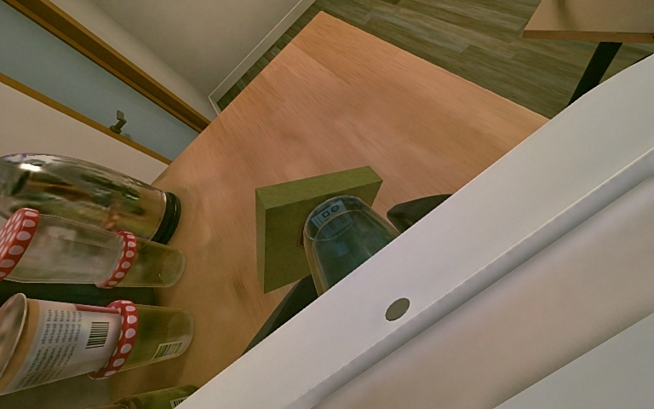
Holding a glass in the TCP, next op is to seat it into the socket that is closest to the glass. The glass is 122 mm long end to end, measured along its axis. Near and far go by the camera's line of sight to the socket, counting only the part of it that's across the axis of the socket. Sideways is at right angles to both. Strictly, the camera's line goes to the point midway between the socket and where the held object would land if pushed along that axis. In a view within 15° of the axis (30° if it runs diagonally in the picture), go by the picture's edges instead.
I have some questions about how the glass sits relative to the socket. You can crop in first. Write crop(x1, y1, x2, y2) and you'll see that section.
crop(250, 140, 390, 280)
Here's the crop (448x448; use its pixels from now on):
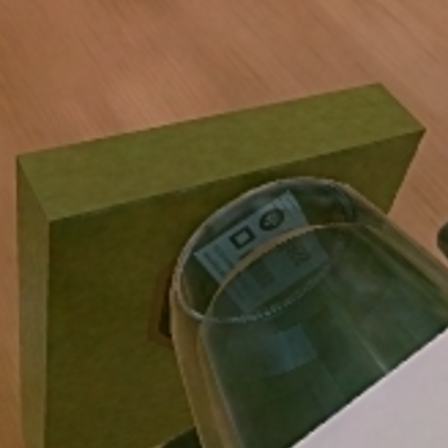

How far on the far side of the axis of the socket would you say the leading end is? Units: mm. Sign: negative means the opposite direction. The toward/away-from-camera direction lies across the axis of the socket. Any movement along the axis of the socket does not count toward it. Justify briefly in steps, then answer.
Leading end at (262, 252), socket at (261, 273)
Gap along the axis ≈ 4.3 mm
Pushed straight in, it lands at (253, 240)
Its miss has a component of 32.0 px towards the camera
Scale that way ≈ 2.02 px/mm
Offset = 32.0 / 2.02 = 15.8 mm
Answer: -15.8

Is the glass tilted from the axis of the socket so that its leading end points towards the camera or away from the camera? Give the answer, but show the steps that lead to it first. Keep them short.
If it were straight, the glass would be seen about 60° from end-on
It's seen about 55° from end-on
Its rear end leans 60 - 55 = 5° towards the camera, so its leading end points away from the camera
Answer: Away

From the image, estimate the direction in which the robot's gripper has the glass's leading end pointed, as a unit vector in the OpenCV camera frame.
[-0.44, -0.64, 0.62]

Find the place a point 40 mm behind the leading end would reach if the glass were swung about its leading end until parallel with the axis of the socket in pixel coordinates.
(357, 387)
